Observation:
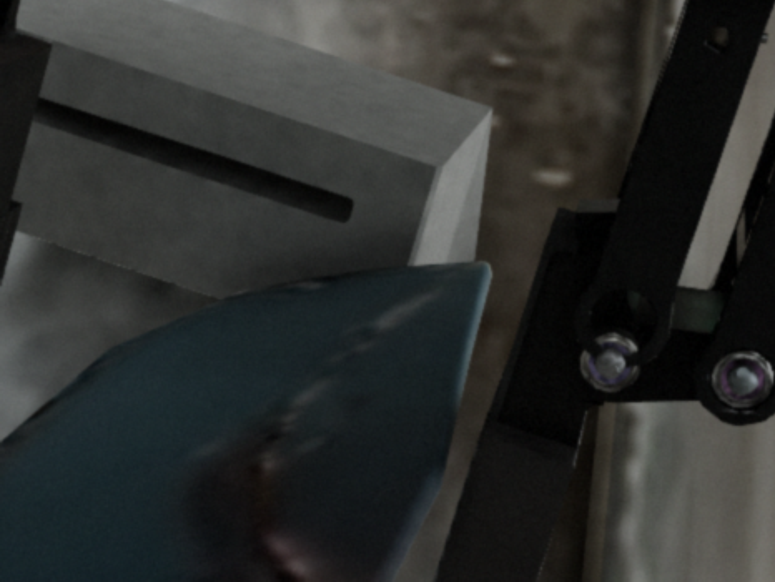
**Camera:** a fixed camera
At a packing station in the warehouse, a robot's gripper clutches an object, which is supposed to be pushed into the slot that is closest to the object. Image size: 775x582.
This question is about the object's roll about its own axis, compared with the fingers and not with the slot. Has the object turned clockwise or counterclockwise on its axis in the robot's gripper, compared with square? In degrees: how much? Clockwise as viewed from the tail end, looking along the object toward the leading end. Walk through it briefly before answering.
Across its leading end, its midline runs from [336, 271] to [340, 290]
Square in the fingers, that would run from [340, 272] to [335, 289]
So it's rolled about 27° counterclockwise
Answer: 27 degrees counterclockwise
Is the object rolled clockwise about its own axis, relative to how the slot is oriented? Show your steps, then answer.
Across its leading end, its midline runs from [336, 271] to [340, 290]
Matched to the slot, that would run from [340, 272] to [335, 289]
So it's rolled about 27° counterclockwise
Answer: no
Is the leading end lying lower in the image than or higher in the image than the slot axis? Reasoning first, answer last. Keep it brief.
Leading end at [338, 281], slot at [179, 155]
Gap along the axis ≈ 1.4 mm
Pushed straight in, it lands at [341, 277]
Its miss has a component of 118.3 px toward the bottom of the picture
Scale that way ≈ 8.56 px/mm
Offset = 118.3 / 8.56 = 13.8 mm
Answer: lower
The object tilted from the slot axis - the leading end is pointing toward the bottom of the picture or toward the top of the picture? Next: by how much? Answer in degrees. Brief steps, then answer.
Leading end at [338, 281]
50 mm back along its center line: [193, 452]
If it were straight, that would be at [196, 445]
The difference has a component of 8.0 px toward the bottom of the picture
At about 10.91 px/mm, that's 8.0 / 10.91 = 0.7 mm
Its tail end leans asin(0.7 / 50) = 1° that way, so its leading end points toward the top of the picture
Answer: 1 degree up
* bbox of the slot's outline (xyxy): [8, 94, 350, 217]
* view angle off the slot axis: 23 degrees
